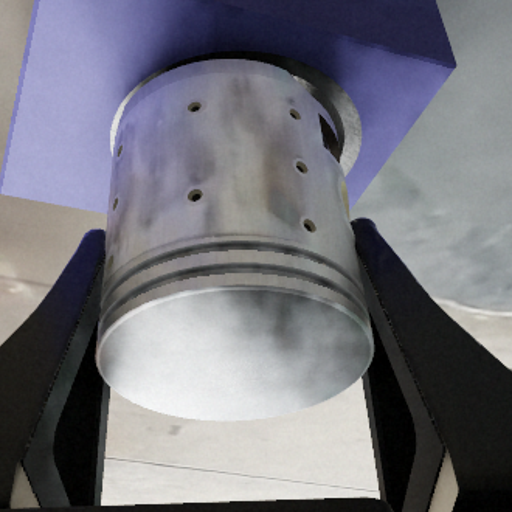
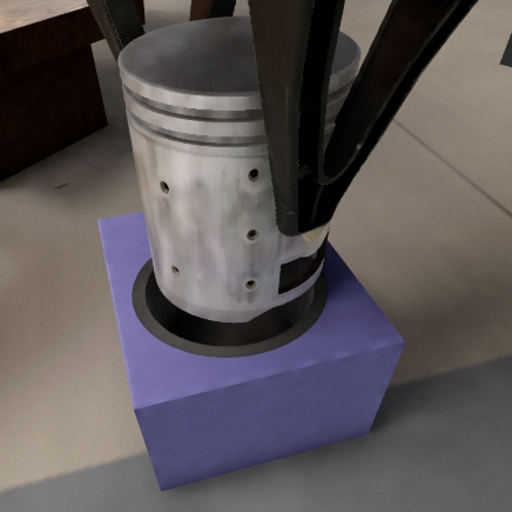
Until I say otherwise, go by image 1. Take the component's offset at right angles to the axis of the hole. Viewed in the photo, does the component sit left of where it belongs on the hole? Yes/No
Yes
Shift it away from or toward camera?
Away
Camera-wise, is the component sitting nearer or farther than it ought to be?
nearer
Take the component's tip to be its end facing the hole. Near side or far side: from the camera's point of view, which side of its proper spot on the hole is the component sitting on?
Near side
